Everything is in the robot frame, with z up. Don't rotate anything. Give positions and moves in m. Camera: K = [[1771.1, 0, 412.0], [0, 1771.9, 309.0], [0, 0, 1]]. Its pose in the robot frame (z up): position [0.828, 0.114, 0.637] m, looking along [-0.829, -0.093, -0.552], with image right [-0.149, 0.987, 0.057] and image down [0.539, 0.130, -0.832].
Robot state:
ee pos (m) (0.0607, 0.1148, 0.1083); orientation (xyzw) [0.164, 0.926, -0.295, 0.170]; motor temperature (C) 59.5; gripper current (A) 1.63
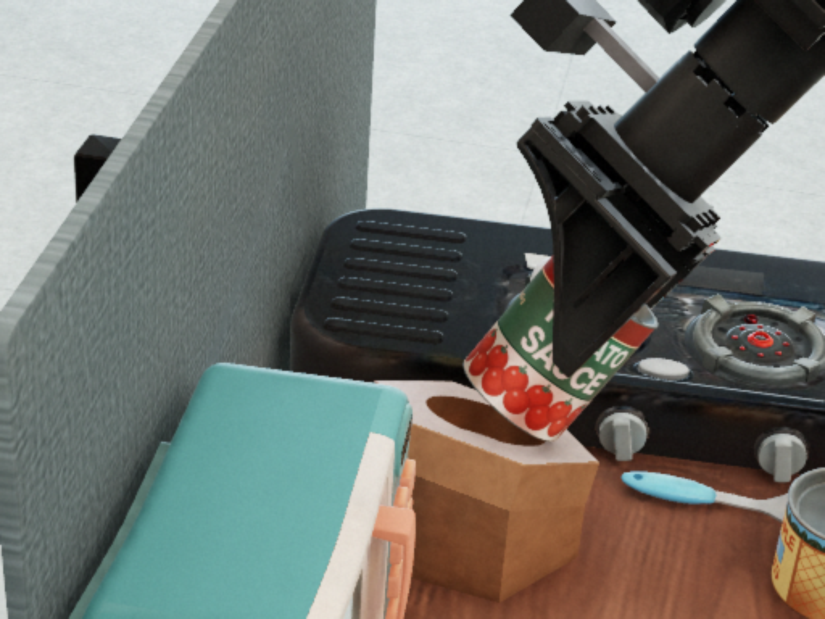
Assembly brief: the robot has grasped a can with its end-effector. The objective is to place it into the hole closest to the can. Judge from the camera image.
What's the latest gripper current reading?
1.63 A
